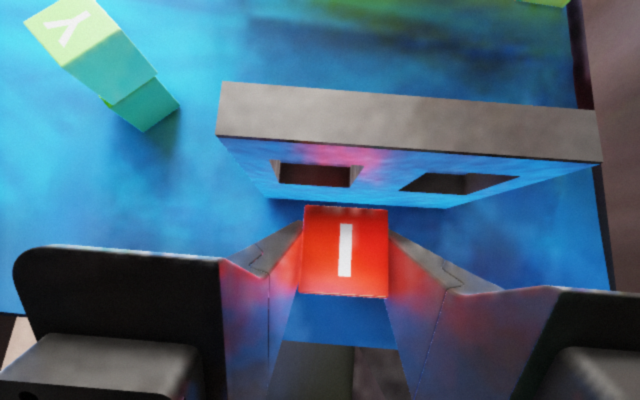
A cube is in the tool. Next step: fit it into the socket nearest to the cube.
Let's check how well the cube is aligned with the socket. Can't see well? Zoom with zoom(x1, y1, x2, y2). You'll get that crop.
zoom(200, 90, 460, 350)
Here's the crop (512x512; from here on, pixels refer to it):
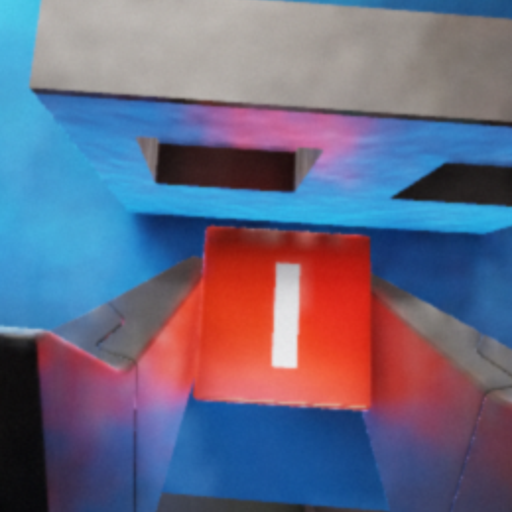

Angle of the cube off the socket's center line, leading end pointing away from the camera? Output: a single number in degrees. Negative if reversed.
+2

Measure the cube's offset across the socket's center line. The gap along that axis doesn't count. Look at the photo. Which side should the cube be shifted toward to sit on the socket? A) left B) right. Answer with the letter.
A

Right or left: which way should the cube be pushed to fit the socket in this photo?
It should be pushed to the left.

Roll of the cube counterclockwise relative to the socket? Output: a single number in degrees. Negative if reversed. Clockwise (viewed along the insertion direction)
+2

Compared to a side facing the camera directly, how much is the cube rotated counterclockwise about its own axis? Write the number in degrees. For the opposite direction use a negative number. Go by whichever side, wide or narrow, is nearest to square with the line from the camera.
-5
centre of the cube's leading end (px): (280, 244)
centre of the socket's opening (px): (227, 169)
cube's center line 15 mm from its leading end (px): (277, 317)
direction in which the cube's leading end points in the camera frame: [0.06, -0.97, 0.23]
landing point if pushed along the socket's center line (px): (283, 172)
